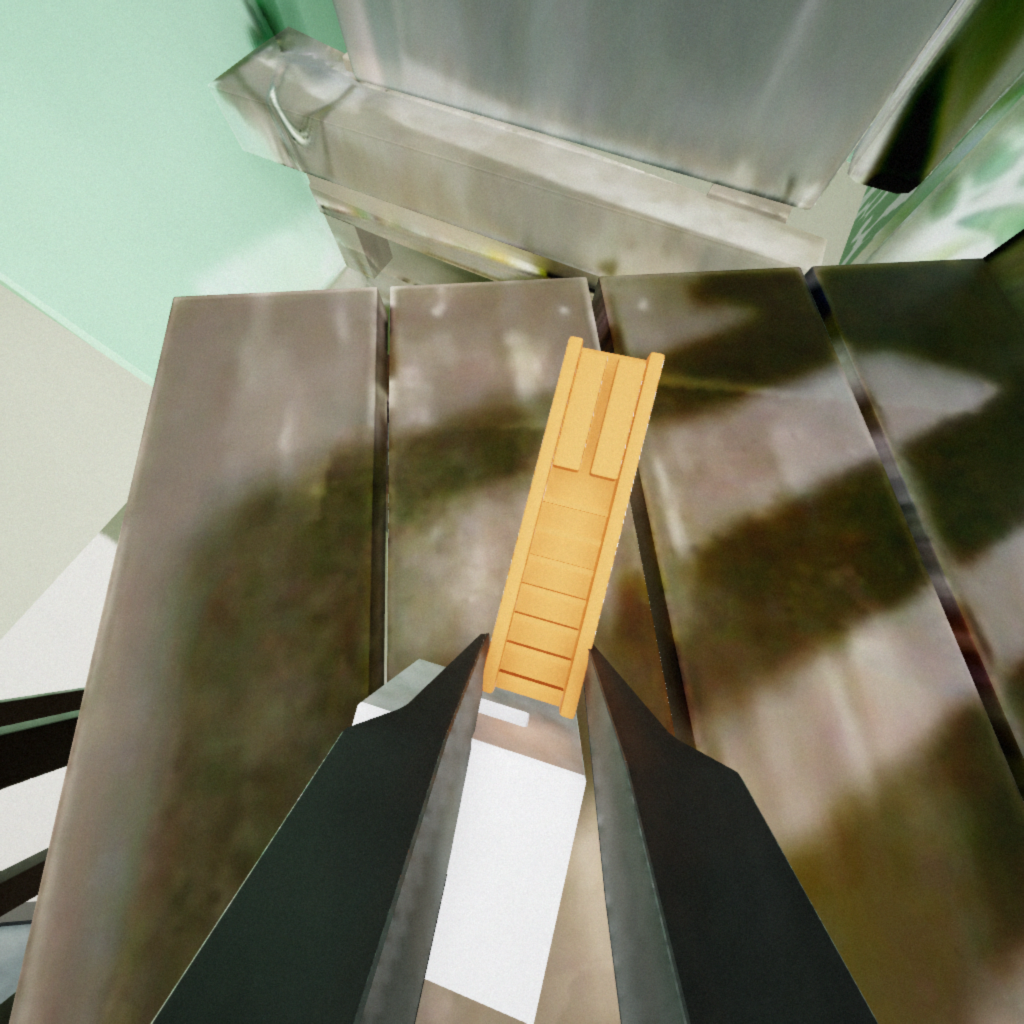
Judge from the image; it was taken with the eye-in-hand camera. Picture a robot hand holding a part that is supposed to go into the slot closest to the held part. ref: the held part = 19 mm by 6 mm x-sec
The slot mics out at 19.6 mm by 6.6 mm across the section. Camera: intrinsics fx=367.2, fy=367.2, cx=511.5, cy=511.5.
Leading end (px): (526, 699)
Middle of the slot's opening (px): (481, 705)
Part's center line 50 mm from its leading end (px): (588, 455)
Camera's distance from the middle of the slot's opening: 8.3 cm
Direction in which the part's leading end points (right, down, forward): [-0.25, 0.97, -0.03]
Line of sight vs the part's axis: 66.0 degrees
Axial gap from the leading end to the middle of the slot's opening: 4 mm
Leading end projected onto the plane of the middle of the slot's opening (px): (521, 718)
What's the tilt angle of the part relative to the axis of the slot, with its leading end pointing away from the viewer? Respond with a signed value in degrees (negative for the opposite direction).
3.8
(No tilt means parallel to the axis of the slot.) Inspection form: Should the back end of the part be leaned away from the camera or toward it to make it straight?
The back end should be leaned 3.8° away from the camera.
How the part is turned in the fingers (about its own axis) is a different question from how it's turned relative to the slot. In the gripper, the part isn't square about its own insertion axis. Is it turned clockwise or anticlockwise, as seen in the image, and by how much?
clockwise, 1.8°
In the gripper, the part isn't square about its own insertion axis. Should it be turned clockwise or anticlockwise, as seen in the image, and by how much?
anticlockwise, 1.8°
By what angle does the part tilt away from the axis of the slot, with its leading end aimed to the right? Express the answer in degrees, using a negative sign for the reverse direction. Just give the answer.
-0.8
